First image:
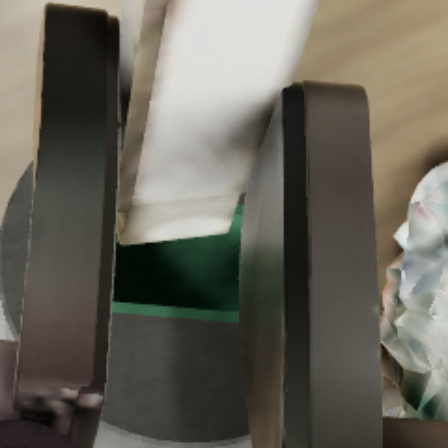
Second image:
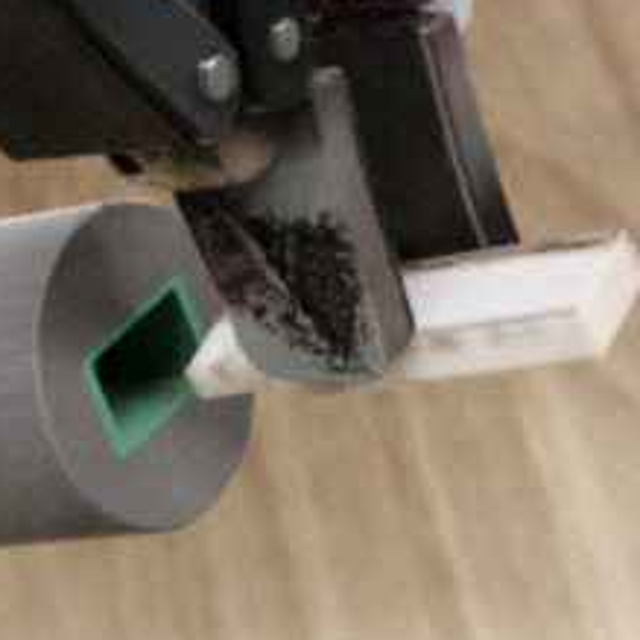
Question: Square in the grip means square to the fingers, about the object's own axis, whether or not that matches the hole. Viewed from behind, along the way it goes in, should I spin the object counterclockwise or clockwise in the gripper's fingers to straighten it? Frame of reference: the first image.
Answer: clockwise
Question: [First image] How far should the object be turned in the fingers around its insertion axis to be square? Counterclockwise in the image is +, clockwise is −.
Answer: -12°
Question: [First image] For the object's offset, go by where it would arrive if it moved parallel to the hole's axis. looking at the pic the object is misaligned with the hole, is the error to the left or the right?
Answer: to the left
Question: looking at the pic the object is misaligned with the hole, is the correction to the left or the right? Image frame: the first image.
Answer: to the right
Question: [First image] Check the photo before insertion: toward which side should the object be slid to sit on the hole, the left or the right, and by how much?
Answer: The right, 2.9 mm
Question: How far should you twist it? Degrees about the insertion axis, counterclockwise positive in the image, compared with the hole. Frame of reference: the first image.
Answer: -15
